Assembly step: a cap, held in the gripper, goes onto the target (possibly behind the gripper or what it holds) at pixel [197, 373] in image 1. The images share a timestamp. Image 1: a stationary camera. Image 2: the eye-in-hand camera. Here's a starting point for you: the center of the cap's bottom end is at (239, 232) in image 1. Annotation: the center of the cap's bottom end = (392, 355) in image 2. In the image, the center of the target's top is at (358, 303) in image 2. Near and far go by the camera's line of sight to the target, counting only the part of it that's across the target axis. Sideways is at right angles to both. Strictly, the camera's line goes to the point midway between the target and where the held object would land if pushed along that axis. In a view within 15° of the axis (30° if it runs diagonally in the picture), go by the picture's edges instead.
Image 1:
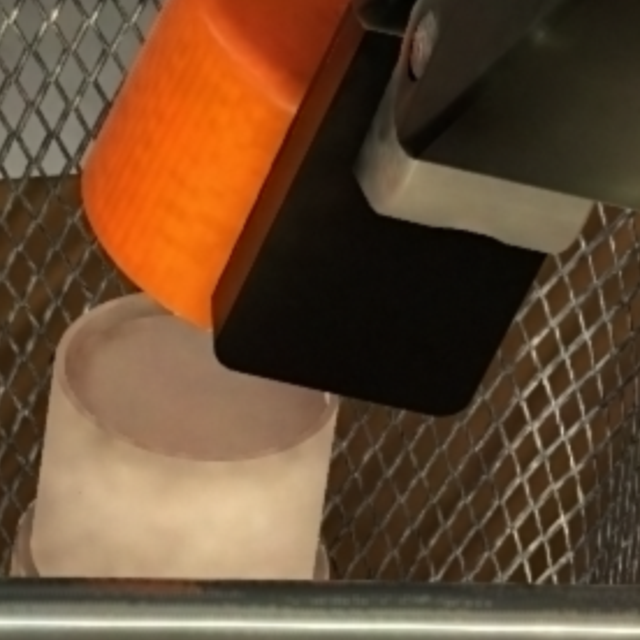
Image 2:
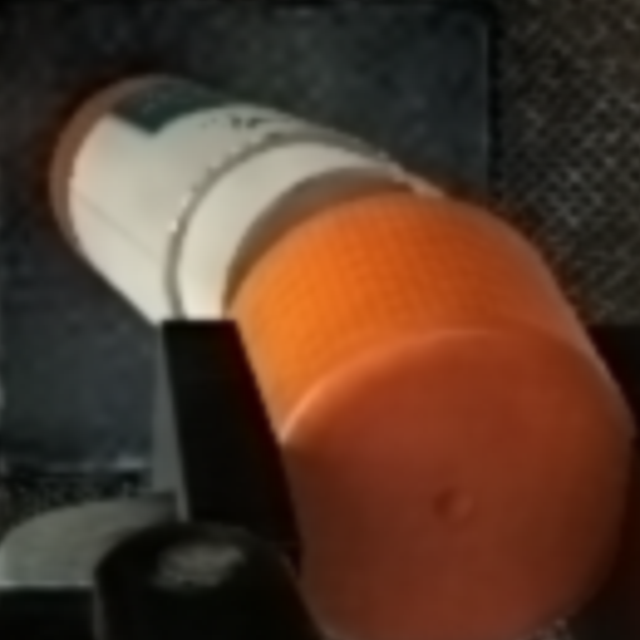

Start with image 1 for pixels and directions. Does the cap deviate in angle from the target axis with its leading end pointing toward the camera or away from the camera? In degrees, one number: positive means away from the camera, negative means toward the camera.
4

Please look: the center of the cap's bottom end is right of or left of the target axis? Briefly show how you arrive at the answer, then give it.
Leading end at (239, 232), target at (197, 373)
Gap along the axis ≈ 15.6 mm
Pushed straight on, it lands at (218, 385)
Its miss has a component of 22.6 px right
Scale that way ≈ 12.03 px/mm
Offset = 22.6 / 12.03 = 1.9 mm
Final answer: right

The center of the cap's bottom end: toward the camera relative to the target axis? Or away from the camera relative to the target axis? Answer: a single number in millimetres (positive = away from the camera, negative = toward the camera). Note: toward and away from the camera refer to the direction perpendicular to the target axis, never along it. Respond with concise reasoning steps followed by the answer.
Image 1: leading end at (239, 232), target at (197, 373)
Image 2: leading end at (392, 355), target at (358, 303)
Let g be the gap along the axis, d the offset away from image 1's camera, and s the offset to the right in image 1
s ≈ 1.9 mm
In image 1 it looks 11.9 mm out along the axis: 0.81 g + 0.59 d = 11.9
In image 2 it looks 4.4 mm out along the axis: 0.32 g + 0.89 d + 0.34 s = 4.4
Solving: g = 15.7 mm, d = -1.4 mm
Final answer: -1.4

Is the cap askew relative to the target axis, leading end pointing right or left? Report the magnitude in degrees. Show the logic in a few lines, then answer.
Leading end at (239, 232)
10 mm back along its center line: (284, 144)
If it were straight, that would be at (252, 132)
The difference has a component of 32.9 px right
At about 12.36 px/mm, that's 32.9 / 12.36 = 2.7 mm
Its rear end leans asin(2.7 / 10) = 16° that way, so its leading end points left
Final answer: 16 deg left
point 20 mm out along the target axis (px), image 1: (223, 176)
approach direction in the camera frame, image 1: [-0.13, 0.81, 0.57]
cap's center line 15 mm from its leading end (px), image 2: (427, 442)
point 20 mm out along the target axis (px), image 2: (429, 344)
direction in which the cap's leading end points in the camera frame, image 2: [-0.05, -0.44, 0.90]
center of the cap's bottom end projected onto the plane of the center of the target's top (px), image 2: (340, 323)

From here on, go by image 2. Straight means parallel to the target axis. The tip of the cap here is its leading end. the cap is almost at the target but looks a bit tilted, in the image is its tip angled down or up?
its tip is angled up.

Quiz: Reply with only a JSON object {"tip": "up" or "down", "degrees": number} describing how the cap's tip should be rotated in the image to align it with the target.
{"tip": "down", "degrees": 16}

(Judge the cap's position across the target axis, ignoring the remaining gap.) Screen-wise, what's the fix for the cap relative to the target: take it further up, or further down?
Take it further up on the screen.

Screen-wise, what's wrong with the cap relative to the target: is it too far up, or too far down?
It's too far down on the screen.
